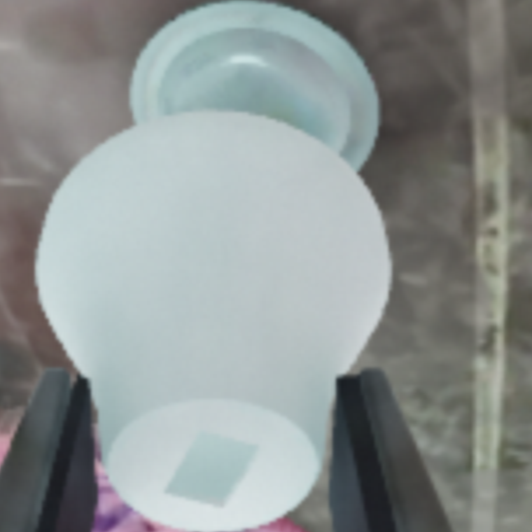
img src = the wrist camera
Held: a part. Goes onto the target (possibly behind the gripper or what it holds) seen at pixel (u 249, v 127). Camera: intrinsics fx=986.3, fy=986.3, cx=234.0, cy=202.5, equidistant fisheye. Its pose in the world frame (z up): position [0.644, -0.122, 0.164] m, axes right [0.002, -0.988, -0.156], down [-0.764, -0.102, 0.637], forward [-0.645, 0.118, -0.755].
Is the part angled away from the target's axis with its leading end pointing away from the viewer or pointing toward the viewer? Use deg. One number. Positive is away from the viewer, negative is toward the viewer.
7
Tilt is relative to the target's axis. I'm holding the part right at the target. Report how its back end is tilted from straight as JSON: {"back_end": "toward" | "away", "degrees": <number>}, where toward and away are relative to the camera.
{"back_end": "toward", "degrees": 7}
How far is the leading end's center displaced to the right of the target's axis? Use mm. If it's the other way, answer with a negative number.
-0.6
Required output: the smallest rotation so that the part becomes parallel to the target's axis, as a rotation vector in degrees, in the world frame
[-10, -6, 0]
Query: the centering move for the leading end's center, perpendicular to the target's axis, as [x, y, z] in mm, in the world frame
[0.8, -0.8, 0.0]
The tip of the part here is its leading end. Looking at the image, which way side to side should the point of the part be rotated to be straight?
Right
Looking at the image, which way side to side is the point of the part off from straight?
Left
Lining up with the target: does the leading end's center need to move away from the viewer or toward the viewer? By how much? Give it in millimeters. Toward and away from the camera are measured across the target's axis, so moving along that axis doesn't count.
0.9 mm toward
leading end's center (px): (213, 256)
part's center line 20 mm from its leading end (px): (213, 335)
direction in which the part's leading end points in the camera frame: [-0.01, -0.57, 0.82]
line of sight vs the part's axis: 38°
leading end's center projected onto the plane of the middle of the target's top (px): (245, 130)
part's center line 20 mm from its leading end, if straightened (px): (191, 343)
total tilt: 11°
